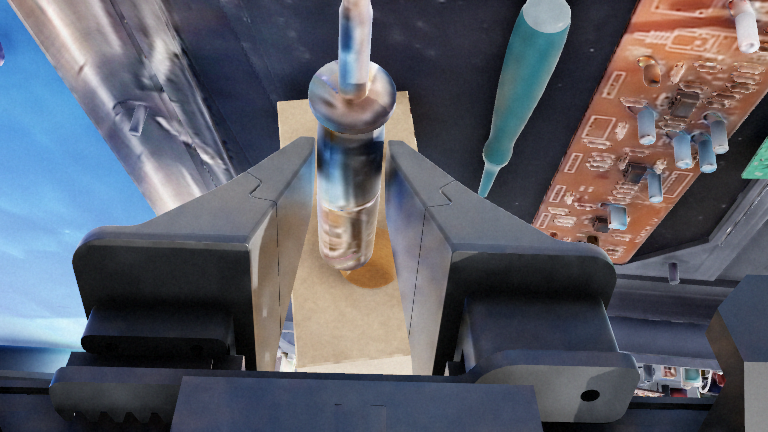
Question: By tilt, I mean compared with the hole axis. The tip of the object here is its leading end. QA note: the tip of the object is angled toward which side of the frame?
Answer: Left
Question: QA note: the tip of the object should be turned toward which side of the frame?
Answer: Right
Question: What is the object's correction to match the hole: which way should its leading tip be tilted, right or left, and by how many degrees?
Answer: Right, 2 degrees
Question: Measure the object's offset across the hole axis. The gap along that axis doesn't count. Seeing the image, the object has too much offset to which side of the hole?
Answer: The left
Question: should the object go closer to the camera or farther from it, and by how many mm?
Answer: closer to the camera, 2.3 mm
